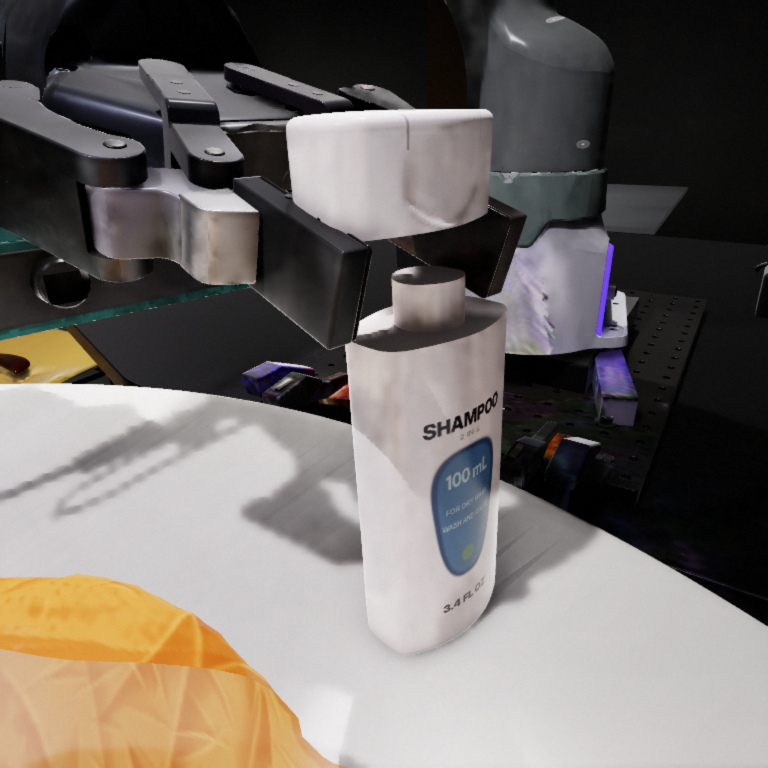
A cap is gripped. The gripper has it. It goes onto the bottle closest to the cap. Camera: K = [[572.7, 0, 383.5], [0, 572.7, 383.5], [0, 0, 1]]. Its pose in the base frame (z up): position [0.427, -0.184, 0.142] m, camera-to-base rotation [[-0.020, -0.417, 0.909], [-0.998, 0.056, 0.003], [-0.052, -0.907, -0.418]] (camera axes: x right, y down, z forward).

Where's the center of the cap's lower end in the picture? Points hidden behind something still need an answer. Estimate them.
(396, 219)

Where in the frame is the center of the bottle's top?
(428, 274)

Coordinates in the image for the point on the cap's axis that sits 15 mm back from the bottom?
(395, 146)

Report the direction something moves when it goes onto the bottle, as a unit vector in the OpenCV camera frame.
[0.05, 0.91, 0.42]

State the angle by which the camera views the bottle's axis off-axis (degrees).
76.0

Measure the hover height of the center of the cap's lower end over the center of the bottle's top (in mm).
15

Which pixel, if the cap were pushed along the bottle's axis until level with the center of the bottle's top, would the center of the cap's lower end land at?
(399, 285)

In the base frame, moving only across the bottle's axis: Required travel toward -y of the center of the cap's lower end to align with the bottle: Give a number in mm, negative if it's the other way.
7

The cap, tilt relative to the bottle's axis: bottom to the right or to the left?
left

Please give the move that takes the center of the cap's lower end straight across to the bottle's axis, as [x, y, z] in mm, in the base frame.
[9.2, -7.5, 0.0]

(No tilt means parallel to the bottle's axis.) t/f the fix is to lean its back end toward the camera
false

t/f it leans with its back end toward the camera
true

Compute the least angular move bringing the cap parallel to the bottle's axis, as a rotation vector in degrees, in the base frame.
[-2, 2, 0]

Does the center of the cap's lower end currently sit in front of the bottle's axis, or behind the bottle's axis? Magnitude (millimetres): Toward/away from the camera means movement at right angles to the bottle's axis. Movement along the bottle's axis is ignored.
10 mm in front

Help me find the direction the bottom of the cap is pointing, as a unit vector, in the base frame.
[0.04, 0.03, -1.00]

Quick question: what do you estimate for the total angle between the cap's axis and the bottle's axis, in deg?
2.6
